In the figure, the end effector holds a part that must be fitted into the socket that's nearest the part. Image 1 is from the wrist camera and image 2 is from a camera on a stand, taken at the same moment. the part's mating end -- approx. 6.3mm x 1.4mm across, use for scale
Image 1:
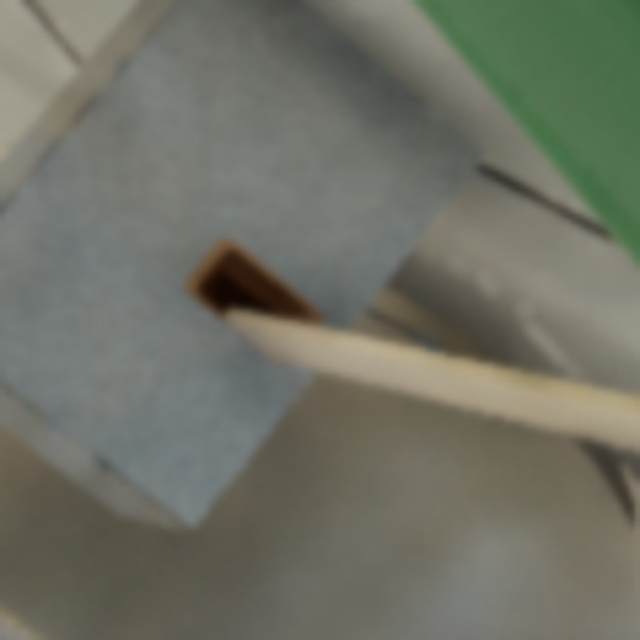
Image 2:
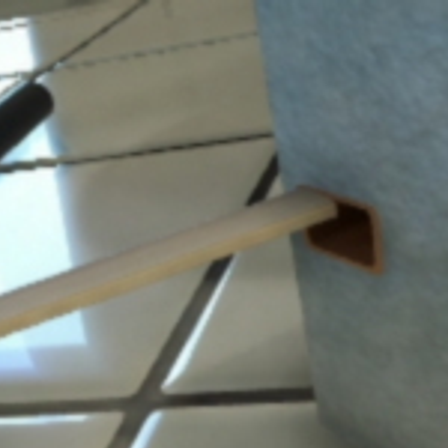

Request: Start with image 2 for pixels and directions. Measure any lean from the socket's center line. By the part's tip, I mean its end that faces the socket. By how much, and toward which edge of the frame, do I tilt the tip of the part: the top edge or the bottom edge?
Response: 4° toward the top edge

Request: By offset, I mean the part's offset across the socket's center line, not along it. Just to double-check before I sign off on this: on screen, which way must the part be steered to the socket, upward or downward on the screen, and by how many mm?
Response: Downward, 3 mm

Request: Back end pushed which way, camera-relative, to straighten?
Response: Toward the camera.

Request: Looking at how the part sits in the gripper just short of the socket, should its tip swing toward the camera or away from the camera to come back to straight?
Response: Its tip should swing 9° away from the camera.
